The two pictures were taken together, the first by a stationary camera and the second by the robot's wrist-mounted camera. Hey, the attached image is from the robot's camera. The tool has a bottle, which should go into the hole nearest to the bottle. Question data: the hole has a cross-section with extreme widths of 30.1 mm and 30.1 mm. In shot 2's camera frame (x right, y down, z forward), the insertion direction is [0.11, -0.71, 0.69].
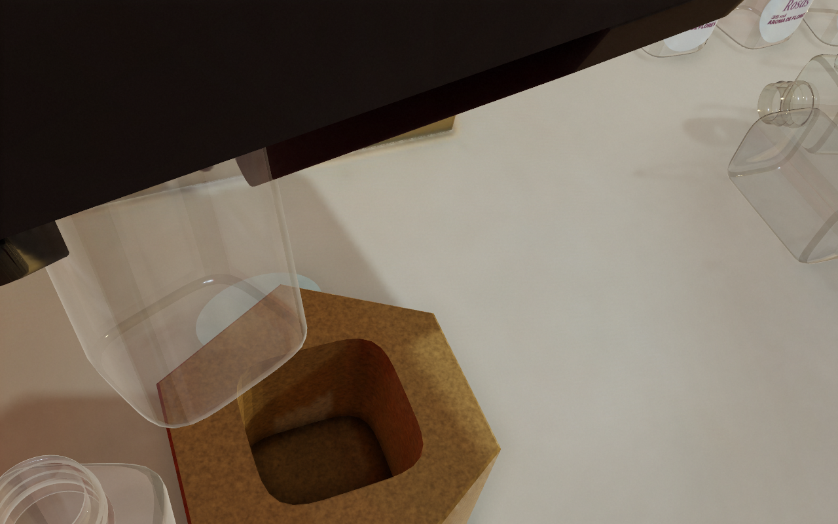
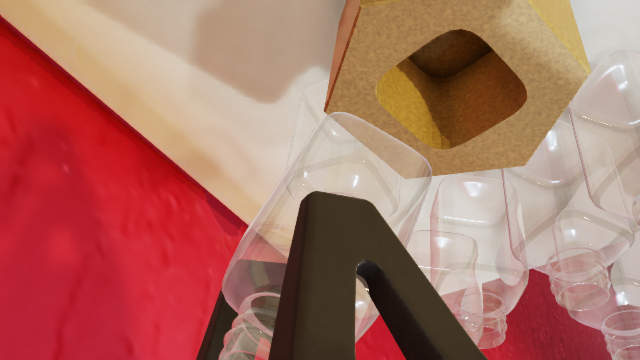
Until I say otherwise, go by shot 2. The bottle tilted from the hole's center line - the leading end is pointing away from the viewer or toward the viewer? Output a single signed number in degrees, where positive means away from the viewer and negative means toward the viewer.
7
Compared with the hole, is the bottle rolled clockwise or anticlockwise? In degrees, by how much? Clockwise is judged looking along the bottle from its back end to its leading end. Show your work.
Across its leading end, its midline runs from (312, 140) to (414, 199)
Matched to the hole, that would run from (325, 126) to (400, 210)
So it's rolled about 23° anticlockwise
So: anticlockwise, 23°
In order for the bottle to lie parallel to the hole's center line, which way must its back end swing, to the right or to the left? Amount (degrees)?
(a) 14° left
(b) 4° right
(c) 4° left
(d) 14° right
d
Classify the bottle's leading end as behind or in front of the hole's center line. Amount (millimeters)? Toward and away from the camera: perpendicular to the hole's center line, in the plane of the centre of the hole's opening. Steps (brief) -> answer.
Shot 2: leading end at (363, 169), hole at (450, 94)
Shot 1: leading end at (201, 351), hole at (329, 414)
Let g be the gap along the axis, d the offset away from shot 2's camera, and s the offset to the right in shot 2
s ≈ -20.0 mm
In shot 2 it looks 16.1 mm out along the axis: 0.62 g + 0.78 d + 0.08 s = 16.1
In shot 1 it looks 8.5 mm out along the axis: 0.48 g - 0.83 d - 0.28 s = 8.5
Solving: g = 19.1 mm, d = 7.5 mm
So: behind, 7.5 mm
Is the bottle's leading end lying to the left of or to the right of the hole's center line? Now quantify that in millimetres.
left, 20.0 mm
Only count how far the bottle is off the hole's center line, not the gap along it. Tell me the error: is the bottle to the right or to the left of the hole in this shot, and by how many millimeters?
To the left, 20.0 millimeters
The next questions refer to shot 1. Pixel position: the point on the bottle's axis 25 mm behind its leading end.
(160, 225)
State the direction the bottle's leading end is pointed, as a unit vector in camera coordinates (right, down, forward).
[0.06, 0.78, 0.63]
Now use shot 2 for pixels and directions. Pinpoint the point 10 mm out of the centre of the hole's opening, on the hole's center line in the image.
(451, 121)
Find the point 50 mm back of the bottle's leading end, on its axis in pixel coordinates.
(277, 334)
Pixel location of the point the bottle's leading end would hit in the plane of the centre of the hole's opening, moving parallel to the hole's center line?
(368, 117)
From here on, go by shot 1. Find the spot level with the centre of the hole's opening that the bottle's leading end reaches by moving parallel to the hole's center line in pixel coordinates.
(209, 410)
